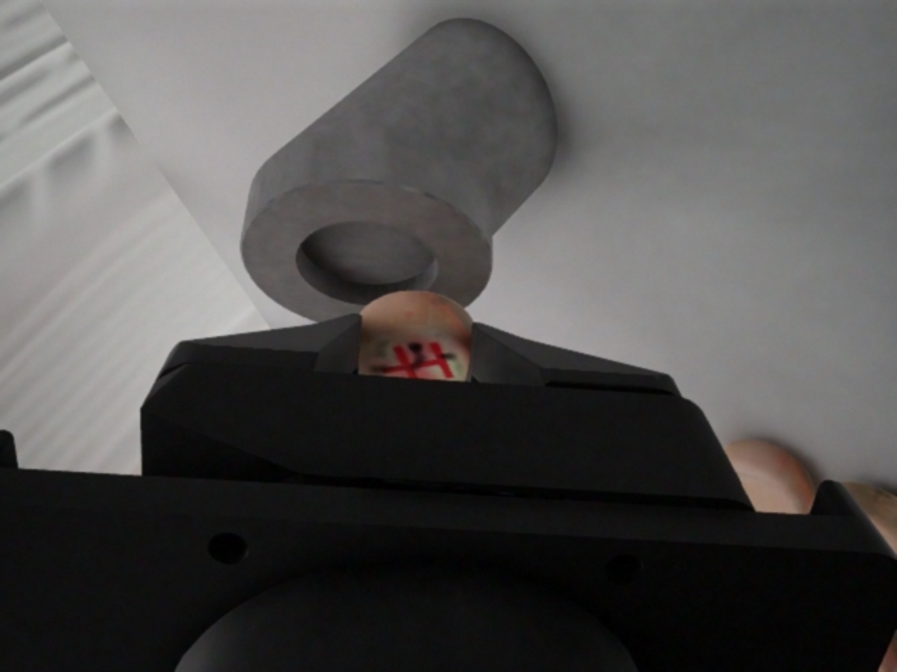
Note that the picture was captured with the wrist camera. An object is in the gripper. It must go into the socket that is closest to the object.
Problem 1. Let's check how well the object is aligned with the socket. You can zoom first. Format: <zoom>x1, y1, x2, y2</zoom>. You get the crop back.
<zoom>210, 120, 580, 490</zoom>
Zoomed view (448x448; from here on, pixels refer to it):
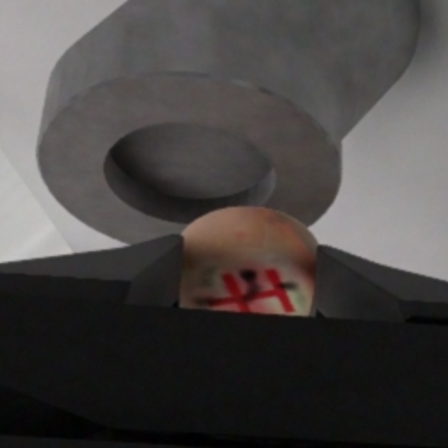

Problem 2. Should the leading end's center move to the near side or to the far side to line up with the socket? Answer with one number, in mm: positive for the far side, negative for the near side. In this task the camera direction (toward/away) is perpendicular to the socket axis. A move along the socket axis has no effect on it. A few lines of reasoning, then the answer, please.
Leading end at (248, 251), socket at (190, 176)
Gap along the axis ≈ 11.5 mm
Pushed straight in, it lands at (251, 198)
Its miss has a component of 17.4 px to the far side
Scale that way ≈ 3.2 px/mm
Offset = 17.4 / 3.2 = 5.4 mm
So: -5.4

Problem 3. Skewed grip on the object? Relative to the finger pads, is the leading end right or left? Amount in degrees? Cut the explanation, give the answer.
0 degrees

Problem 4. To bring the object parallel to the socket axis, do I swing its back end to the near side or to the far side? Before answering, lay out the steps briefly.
Leading end at (248, 251)
10 mm back along its center line: (246, 295)
If it were straight, that would be at (246, 299)
The difference has a component of 3.7 px to the near side
At about 2.87 px/mm, that's 3.7 / 2.87 = 1.3 mm
Its back end leans asin(1.3 / 10) = 7° that way, so its leading end points to the far side
So: Far side

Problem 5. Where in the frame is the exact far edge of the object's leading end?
(244, 295)

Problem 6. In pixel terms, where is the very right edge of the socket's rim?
(275, 182)

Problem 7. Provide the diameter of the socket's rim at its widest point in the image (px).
172

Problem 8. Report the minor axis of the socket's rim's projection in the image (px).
101

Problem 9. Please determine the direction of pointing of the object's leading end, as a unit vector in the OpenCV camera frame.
[0.01, -0.77, 0.63]

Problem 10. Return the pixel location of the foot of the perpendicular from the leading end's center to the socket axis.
(185, 230)

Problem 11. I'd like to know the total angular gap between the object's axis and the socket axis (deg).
7
